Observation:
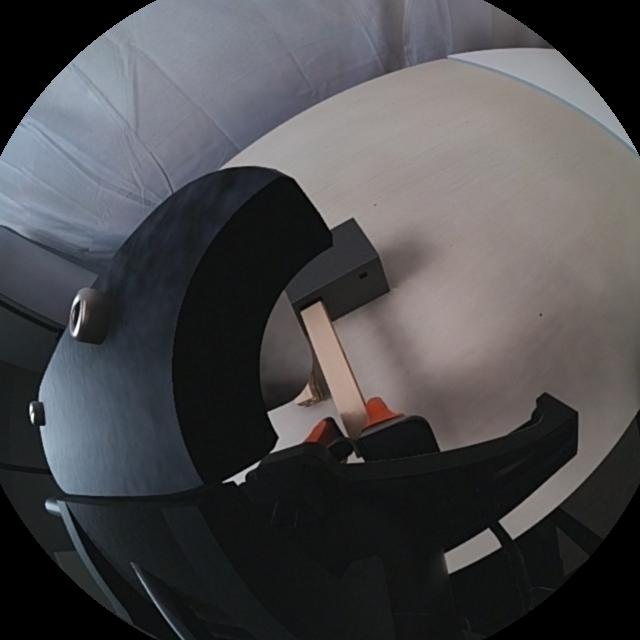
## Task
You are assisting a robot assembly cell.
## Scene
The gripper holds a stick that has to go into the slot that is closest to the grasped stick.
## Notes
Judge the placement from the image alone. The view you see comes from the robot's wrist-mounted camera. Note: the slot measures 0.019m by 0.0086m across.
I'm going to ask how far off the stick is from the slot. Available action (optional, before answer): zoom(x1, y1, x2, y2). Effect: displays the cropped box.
zoom(240, 270, 360, 390)
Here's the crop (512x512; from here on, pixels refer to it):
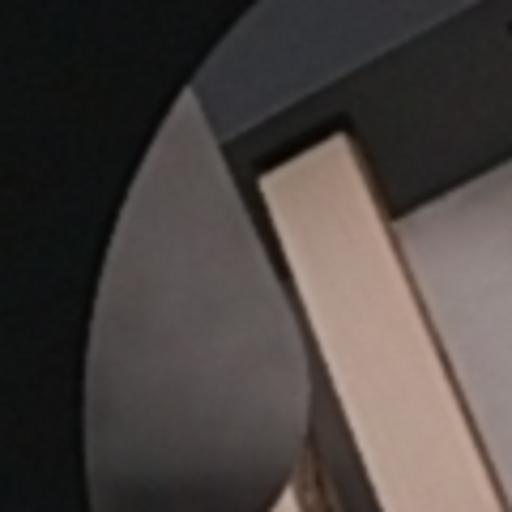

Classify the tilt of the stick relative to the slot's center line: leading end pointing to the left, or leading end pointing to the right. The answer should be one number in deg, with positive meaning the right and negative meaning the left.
0

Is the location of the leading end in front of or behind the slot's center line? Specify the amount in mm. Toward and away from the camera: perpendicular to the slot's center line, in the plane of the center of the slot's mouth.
behind, 0.2 mm

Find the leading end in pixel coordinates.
[307, 160]

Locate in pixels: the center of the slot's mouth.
[304, 145]

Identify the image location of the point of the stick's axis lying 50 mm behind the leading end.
[415, 430]

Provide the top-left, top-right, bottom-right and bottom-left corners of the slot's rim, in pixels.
[245, 162], [342, 108], [361, 128], [267, 179]

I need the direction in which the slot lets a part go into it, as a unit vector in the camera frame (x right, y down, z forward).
[-0.34, -0.83, 0.44]

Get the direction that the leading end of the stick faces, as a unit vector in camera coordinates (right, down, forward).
[-0.34, -0.84, 0.43]

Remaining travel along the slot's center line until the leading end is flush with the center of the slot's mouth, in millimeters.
2.8 mm

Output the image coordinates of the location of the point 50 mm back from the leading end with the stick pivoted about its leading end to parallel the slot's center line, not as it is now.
[414, 430]

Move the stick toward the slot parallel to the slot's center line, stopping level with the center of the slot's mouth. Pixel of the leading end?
[301, 146]

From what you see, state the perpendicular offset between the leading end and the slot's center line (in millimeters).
0.5 mm
